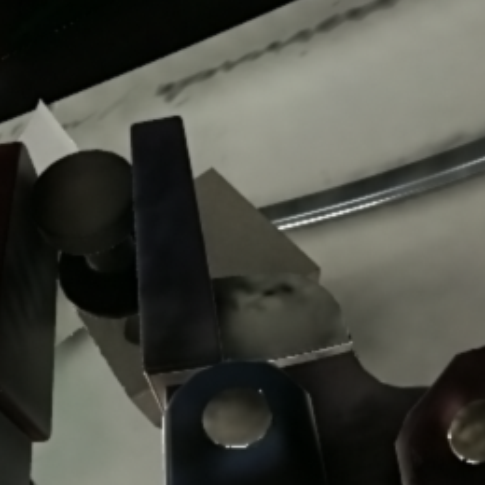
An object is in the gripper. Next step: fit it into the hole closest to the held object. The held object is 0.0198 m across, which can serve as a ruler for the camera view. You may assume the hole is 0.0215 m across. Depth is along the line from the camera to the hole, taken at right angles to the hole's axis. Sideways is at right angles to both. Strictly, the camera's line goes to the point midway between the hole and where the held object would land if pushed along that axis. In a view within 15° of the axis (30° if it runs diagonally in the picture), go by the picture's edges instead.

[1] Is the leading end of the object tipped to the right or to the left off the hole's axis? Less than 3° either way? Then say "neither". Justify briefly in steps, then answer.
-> Leading end at (118, 268)
20 mm back along its center line: (85, 197)
If it were straight, that would be at (83, 199)
The difference has a component of 1.9 px to the right
At about 7.12 px/mm, that's 1.9 / 7.12 = 0.3 mm
Its rear end leans asin(0.3 / 20) = 1° that way, so its leading end points to the left
Final answer: neither
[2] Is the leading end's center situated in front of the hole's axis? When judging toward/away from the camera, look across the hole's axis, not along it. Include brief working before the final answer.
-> Leading end at (118, 268), hole at (156, 304)
Gap along the axis ≈ 35.1 mm
Pushed straight in, it lands at (159, 344)
Its miss has a component of 37.3 px toward the viewer
Scale that way ≈ 3.87 px/mm
Offset = 37.3 / 3.87 = 9.6 mm
Final answer: yes
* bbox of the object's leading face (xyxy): [61, 221, 178, 321]
